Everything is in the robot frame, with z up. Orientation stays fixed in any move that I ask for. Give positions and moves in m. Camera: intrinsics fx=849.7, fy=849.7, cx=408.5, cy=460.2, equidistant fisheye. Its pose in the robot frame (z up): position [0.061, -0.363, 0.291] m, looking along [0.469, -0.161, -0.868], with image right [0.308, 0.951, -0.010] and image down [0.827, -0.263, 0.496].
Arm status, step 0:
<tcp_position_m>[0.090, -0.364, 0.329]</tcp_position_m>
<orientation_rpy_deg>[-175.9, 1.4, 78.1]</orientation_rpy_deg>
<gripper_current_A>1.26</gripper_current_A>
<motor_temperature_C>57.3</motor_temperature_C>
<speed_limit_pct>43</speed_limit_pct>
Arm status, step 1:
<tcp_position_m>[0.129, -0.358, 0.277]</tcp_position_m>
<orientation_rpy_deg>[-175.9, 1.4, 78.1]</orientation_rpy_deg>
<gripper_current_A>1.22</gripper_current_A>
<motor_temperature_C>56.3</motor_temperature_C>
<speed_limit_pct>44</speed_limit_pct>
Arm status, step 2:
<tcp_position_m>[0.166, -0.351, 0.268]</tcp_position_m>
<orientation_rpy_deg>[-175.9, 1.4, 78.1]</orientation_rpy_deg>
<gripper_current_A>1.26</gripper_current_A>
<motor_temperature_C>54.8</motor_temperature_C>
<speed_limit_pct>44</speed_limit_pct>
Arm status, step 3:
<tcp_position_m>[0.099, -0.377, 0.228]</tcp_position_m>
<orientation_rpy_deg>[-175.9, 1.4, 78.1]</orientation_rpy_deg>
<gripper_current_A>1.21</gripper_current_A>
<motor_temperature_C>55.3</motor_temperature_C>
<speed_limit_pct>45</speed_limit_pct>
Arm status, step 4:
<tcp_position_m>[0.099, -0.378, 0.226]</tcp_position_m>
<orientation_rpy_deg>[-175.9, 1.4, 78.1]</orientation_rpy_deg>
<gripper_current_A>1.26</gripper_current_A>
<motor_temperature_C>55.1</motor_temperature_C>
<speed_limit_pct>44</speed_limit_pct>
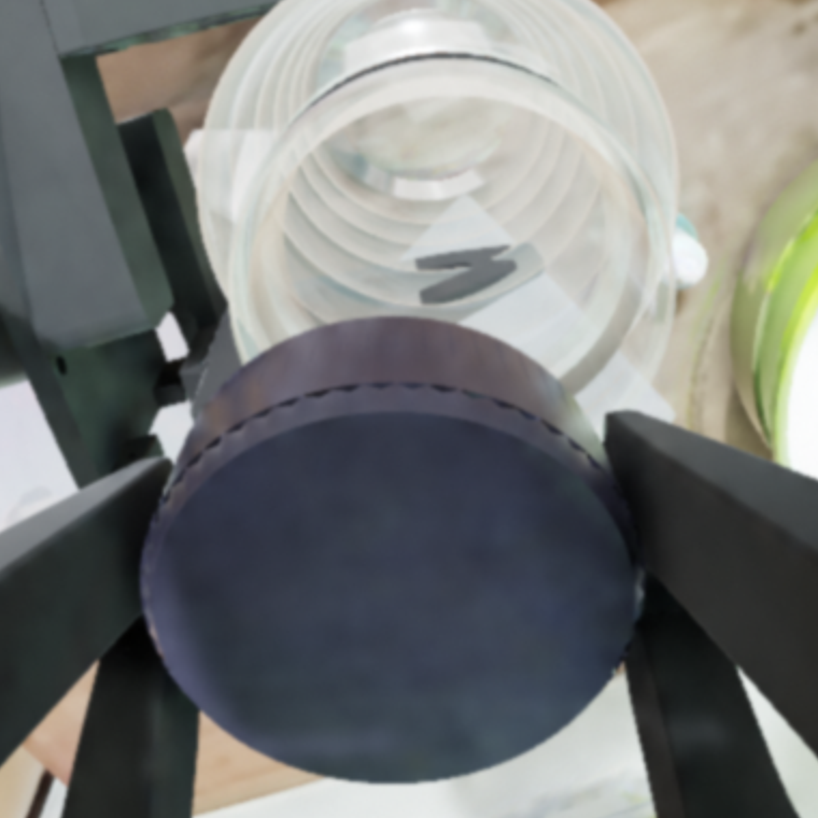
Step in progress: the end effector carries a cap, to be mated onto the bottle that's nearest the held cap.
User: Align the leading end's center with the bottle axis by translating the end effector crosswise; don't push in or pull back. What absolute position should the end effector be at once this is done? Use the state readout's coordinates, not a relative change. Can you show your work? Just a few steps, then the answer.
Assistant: Now at [0.099, -0.378, 0.226]
Move by [-0.017, 0.011, 0.000]
x: 0.099 - 0.017 = 0.082
y: -0.378 + 0.011 = -0.367
z: 0.226 + 0.000 = 0.226
Final answer: [0.082, -0.367, 0.226]
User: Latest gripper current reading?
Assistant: 1.26 A
